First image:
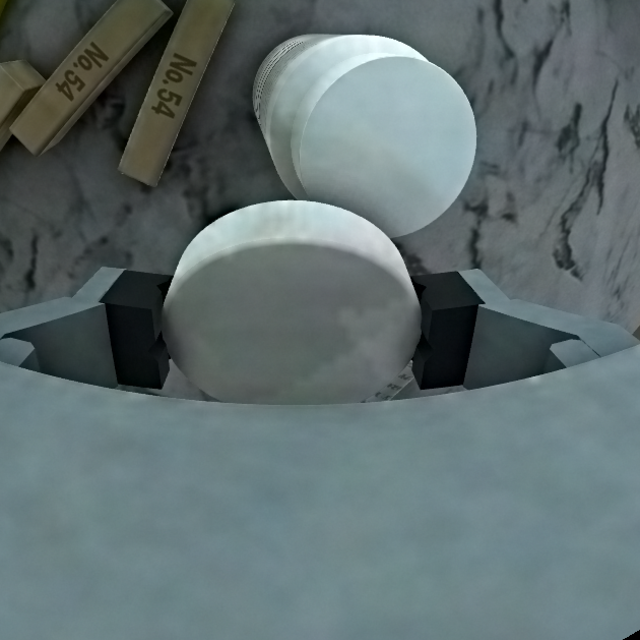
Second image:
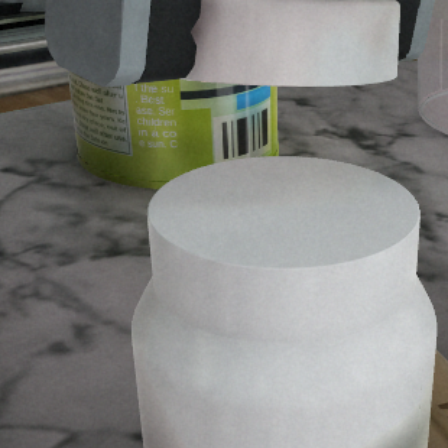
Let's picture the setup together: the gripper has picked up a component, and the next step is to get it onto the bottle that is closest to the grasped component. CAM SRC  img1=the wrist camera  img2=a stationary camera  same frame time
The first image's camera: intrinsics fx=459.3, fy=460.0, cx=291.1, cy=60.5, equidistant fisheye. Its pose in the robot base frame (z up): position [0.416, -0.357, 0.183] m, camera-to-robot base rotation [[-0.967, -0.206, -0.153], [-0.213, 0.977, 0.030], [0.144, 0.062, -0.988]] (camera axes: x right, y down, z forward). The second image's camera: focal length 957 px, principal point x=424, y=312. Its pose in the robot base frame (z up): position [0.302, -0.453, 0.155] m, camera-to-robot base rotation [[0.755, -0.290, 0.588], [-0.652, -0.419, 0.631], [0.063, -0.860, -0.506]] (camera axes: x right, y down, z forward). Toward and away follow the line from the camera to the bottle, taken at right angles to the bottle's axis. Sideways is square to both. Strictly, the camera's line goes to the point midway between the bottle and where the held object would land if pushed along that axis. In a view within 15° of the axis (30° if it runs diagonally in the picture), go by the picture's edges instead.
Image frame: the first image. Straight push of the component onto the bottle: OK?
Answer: No. Tilt the component's tail end 10° right, pivoting on its leading end. Shift the component 34 mm right and 12 mm towards the camera. Then guide it straight on.
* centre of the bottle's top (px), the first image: x=394, y=152
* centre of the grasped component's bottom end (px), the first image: x=291, y=300
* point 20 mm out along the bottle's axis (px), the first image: x=435, y=180
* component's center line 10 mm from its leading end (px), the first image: x=291, y=334
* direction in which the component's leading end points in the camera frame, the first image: [0.00, -0.18, 0.98]
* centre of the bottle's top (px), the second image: x=286, y=205
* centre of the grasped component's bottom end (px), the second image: x=265, y=69
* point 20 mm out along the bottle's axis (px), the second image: x=284, y=75
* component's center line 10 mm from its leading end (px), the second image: x=265, y=10
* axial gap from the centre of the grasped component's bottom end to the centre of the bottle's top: 10 mm
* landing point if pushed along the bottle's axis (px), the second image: x=267, y=124
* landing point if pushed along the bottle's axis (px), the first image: x=284, y=276
